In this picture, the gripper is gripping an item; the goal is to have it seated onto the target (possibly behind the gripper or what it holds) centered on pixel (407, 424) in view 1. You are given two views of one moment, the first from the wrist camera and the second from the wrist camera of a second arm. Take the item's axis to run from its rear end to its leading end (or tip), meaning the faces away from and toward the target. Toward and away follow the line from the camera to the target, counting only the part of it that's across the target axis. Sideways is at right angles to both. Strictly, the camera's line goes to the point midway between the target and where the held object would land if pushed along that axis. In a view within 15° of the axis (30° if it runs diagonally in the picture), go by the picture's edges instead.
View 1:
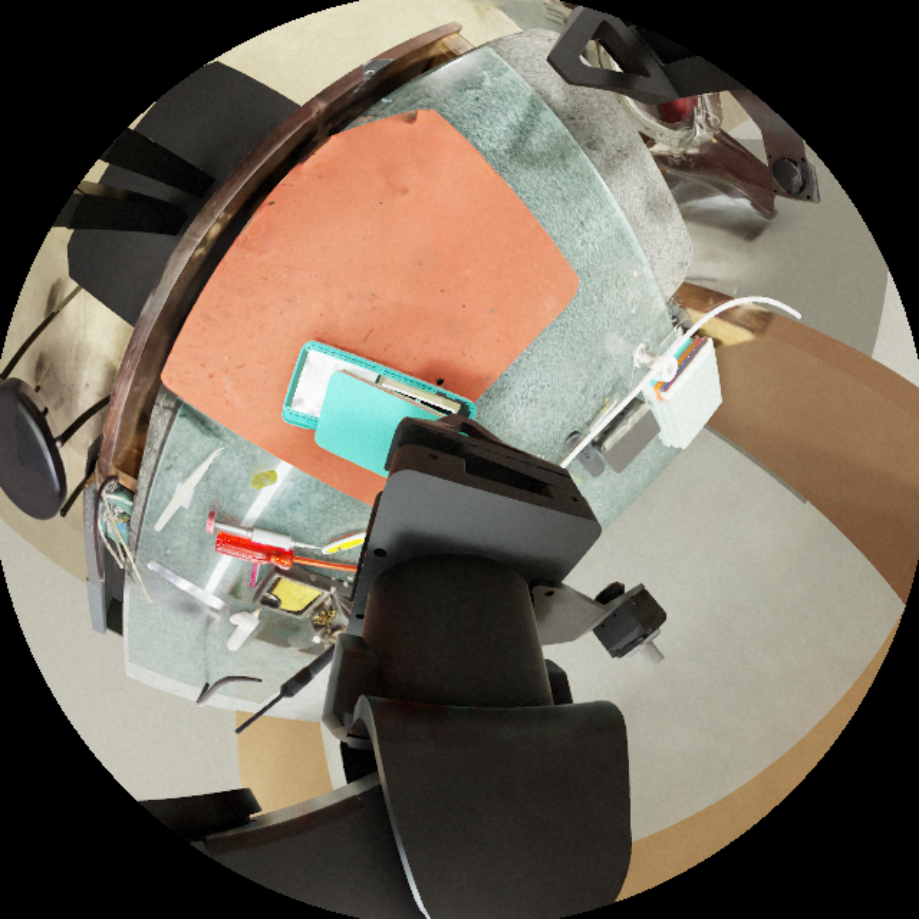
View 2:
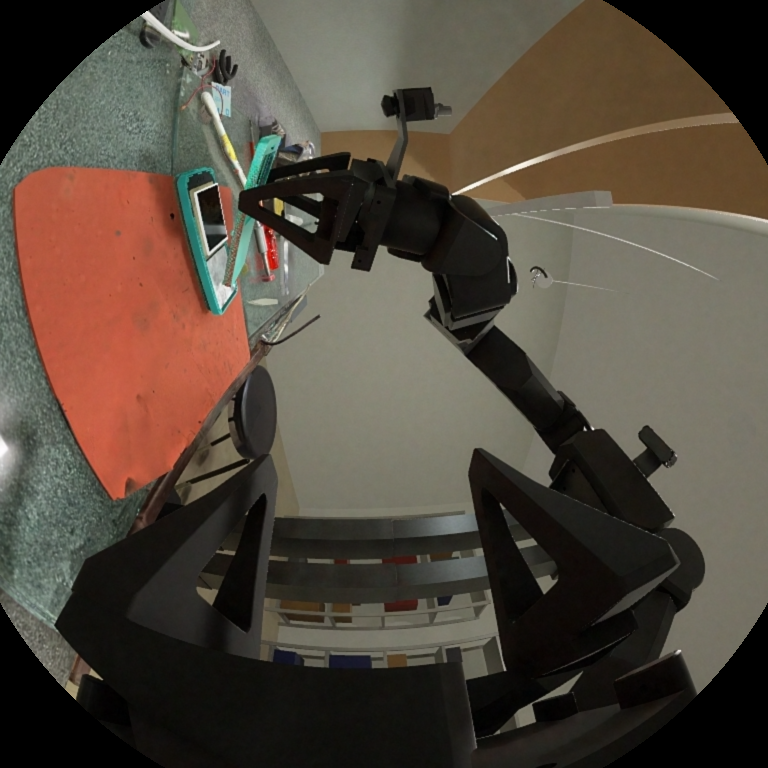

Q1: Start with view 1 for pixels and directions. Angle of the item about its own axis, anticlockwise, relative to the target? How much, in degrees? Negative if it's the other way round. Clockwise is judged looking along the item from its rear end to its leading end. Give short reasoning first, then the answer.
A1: Across its leading end, its midline runs from (329, 403) to (506, 483)
Matched to the target, that would run from (331, 397) to (503, 488)
So it's rolled about 4° anticlockwise
Final answer: 4
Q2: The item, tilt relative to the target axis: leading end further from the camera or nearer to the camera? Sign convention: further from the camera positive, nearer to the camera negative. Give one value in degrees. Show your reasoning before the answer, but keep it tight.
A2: Leading end at (417, 442)
10 mm back along its center line: (413, 450)
If it were straight, that would be at (421, 451)
The difference has a component of 3.3 px nearer to the camera
At about 1.47 px/mm, that's 3.3 / 1.47 = 2.2 mm
Its rear end leans asin(2.2 / 10) = 13° that way, so its leading end points further from the camera
Final answer: 13
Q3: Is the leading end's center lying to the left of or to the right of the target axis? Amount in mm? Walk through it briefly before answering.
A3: Leading end at (417, 442), target at (407, 424)
Gap along the axis ≈ 26.9 mm
Pushed straight on, it lands at (408, 423)
Its miss has a component of 1.1 px to the right
Scale that way ≈ 1.51 px/mm
Offset = 1.1 / 1.51 = 0.7 mm
Final answer: 0.7 mm right
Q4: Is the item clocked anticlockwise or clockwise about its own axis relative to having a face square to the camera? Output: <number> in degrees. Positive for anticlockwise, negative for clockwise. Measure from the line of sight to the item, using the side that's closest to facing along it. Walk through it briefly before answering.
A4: Across its leading end, its midline runs from (329, 403) to (506, 483)
Square to the camera, that would run from (331, 398) to (503, 487)
So it's rolled about 4° anticlockwise
Final answer: 4
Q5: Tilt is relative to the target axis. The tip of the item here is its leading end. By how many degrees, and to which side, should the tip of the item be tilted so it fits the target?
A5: 21° to the left
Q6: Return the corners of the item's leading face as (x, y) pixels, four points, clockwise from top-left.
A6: (340, 365), (526, 450), (487, 512), (320, 437)
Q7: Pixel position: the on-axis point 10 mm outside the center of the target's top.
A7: (410, 431)
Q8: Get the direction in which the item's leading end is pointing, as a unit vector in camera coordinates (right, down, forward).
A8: [0.10, -0.46, 0.88]
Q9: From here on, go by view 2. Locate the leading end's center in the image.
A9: (241, 211)
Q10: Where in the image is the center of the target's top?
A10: (213, 217)
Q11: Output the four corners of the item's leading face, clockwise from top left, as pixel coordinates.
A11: (253, 144), (269, 138), (236, 260), (220, 287)
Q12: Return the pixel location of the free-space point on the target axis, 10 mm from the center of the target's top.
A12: (223, 215)
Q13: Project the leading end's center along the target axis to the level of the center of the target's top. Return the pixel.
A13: (212, 217)
